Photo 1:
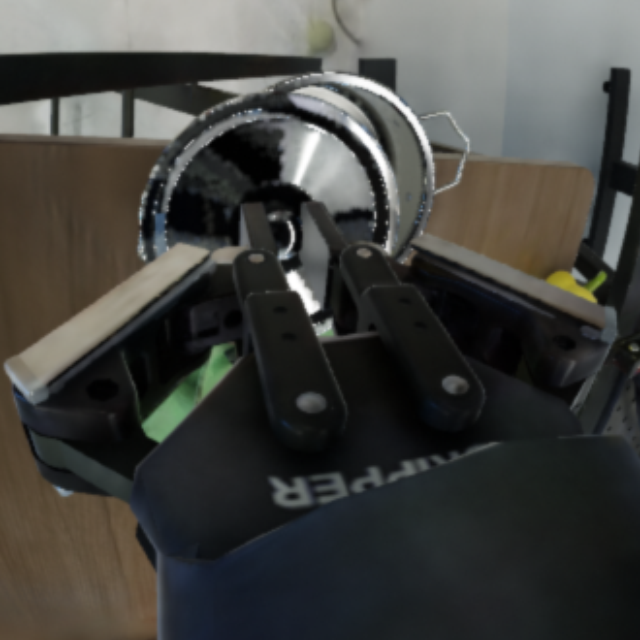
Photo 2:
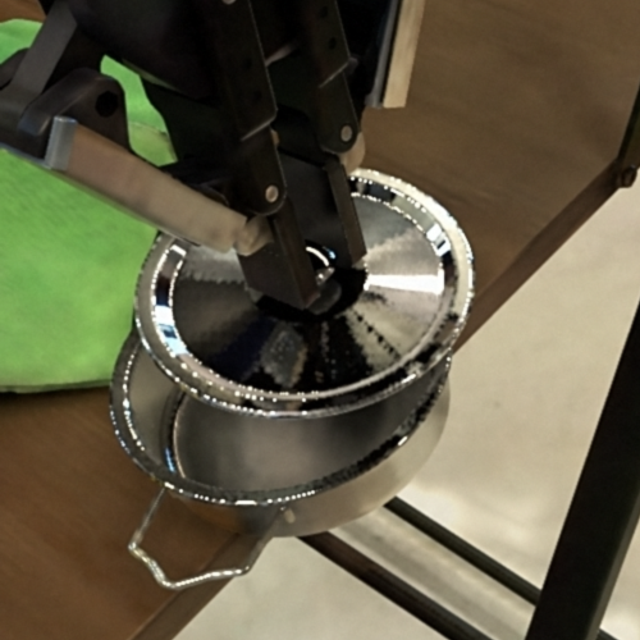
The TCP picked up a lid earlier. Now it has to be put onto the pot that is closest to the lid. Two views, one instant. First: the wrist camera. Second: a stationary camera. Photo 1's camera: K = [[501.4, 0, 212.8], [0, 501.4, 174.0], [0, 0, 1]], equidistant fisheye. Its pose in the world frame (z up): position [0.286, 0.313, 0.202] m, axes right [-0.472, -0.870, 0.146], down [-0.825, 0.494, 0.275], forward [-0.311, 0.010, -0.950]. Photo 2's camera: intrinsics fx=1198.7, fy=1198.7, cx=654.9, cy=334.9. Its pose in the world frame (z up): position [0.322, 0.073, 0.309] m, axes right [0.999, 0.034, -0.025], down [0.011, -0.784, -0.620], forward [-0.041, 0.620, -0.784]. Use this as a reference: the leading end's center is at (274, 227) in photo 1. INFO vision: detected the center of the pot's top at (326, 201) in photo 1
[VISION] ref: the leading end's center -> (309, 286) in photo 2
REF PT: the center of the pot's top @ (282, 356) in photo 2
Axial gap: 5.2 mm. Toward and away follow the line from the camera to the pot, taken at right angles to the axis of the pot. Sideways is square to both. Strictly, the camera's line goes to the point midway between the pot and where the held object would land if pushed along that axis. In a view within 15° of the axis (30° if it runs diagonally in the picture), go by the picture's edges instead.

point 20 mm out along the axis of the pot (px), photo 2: (263, 313)

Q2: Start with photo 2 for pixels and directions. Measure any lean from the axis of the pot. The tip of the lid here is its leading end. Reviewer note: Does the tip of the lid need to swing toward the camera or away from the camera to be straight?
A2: The tip needs to swing 3° toward the camera.

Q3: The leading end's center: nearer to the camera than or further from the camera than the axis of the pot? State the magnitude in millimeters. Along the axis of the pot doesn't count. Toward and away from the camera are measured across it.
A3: further, 17.7 mm

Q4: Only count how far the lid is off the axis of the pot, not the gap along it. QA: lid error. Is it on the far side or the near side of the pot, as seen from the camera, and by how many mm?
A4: Far side, 17.7 mm

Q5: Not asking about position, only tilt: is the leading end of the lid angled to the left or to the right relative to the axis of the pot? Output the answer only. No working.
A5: left

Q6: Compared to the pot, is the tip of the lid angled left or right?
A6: Left.
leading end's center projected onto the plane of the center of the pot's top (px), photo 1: (270, 221)
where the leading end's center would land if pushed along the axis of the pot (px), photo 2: (314, 297)
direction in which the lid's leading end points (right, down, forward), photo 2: [-0.08, 0.61, 0.78]
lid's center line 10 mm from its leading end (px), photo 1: (280, 235)
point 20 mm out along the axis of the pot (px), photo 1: (346, 220)
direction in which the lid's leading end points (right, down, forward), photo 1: [-0.09, -0.18, 0.98]
